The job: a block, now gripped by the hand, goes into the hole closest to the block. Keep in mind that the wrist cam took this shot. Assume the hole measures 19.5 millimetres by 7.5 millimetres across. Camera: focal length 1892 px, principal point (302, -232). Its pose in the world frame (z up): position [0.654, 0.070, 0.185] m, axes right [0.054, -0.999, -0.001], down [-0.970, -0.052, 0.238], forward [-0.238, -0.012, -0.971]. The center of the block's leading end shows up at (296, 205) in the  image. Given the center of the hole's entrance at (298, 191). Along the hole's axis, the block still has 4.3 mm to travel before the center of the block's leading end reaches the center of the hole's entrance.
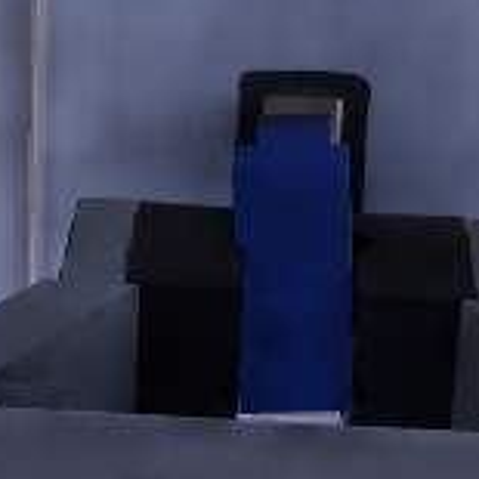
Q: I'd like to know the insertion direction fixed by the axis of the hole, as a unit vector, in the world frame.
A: [0.00, 0.00, -1.00]
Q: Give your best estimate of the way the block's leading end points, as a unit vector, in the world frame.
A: [0.01, 0.00, -1.00]
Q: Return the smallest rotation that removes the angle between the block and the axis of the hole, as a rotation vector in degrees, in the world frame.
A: [0, 1, 0]
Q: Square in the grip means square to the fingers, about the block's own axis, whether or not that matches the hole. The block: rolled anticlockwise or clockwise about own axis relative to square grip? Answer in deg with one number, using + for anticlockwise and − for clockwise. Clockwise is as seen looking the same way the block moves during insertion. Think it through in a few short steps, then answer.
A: Across its leading end, its midline runs from (261, 206) to (332, 204)
Square in the fingers, that would run from (261, 203) to (332, 207)
So it's rolled about 5° anticlockwise
So: 5
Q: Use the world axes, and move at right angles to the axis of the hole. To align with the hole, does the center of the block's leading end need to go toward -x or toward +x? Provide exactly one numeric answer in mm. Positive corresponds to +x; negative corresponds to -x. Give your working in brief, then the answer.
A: Move to the right ≈ 0.2 mm, along [0.05, -1.00, 0.00]
Move away from the viewer ≈ 0.7 mm, along [-1.00, -0.05, 0.00]
x: 0.2 × 0.05 + 0.7 × -1.0 = -0.7 mm
So: -0.7
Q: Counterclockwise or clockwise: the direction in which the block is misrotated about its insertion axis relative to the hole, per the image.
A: counterclockwise
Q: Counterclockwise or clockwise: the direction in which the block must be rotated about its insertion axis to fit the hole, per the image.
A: clockwise
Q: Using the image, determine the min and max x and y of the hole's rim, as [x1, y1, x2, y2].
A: [254, 94, 343, 286]
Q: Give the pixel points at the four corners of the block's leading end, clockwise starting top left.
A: (257, 114), (329, 112), (334, 294), (264, 296)
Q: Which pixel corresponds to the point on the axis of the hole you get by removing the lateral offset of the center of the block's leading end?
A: (298, 212)
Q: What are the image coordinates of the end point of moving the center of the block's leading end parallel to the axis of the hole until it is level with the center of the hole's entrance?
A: (296, 184)
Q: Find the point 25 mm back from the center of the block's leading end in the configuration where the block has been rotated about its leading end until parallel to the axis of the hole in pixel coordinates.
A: (295, 351)
